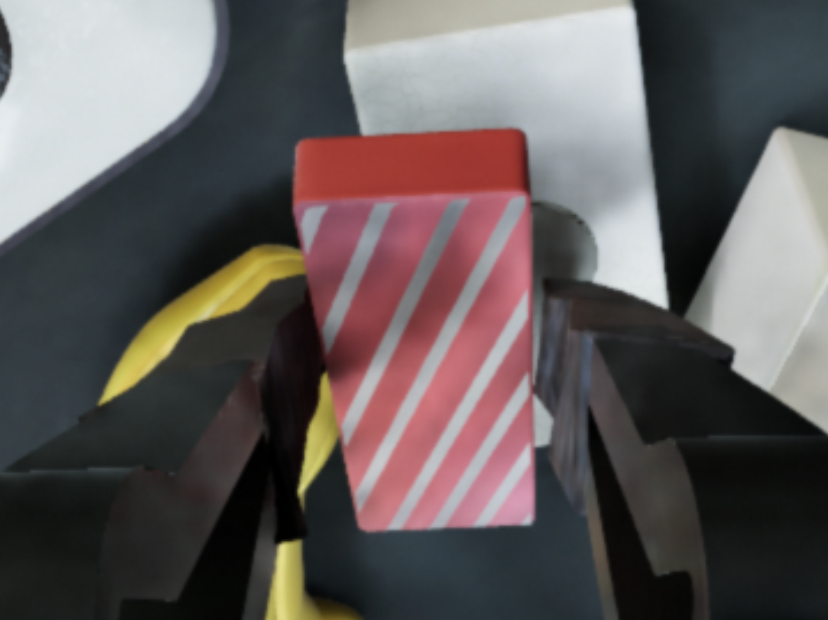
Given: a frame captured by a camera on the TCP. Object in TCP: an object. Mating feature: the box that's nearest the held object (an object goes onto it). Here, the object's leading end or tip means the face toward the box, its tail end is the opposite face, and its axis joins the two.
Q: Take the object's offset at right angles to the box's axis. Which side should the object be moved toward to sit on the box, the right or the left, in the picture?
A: right

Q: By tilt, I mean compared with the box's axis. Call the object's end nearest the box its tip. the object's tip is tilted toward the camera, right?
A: yes

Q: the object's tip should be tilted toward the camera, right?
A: no

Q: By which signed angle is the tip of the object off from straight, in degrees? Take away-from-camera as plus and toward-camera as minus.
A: -17°
